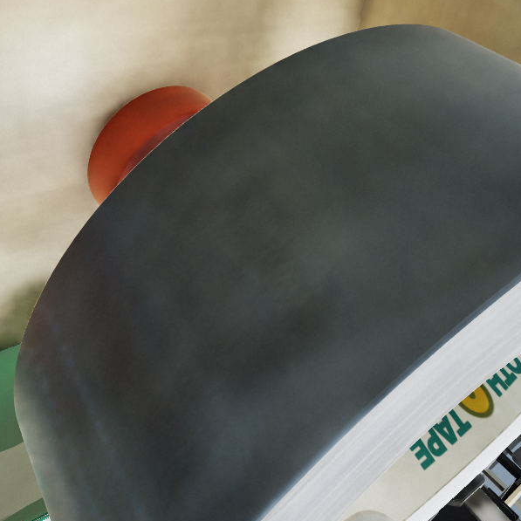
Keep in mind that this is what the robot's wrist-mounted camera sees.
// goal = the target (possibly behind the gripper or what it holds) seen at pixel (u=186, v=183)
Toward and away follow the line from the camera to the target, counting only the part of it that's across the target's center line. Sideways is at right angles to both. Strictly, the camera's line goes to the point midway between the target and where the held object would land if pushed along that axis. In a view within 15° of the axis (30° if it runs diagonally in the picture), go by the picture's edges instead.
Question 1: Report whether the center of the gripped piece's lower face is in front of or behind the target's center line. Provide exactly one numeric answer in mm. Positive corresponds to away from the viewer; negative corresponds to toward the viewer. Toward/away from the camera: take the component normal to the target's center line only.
-5
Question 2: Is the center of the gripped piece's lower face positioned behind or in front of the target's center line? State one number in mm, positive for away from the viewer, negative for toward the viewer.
-5
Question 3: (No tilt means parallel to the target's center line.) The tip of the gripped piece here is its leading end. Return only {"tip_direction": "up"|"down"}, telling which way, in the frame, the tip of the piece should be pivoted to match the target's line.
{"tip_direction": "down"}
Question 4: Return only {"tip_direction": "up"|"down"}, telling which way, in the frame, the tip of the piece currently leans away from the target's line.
{"tip_direction": "up"}
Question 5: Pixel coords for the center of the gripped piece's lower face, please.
(296, 287)
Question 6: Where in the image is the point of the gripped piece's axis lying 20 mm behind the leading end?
(350, 348)
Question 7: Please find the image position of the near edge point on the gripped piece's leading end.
(151, 146)
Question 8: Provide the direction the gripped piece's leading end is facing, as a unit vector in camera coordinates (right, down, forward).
[-0.52, -0.56, 0.65]
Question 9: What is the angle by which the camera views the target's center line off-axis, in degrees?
48.0
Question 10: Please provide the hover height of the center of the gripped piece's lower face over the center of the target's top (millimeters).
56
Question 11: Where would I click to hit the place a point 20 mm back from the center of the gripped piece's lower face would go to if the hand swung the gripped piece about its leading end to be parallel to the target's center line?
(354, 343)
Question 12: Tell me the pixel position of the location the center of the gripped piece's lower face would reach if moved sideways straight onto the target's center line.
(301, 295)
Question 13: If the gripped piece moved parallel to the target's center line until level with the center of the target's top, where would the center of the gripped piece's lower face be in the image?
(180, 175)
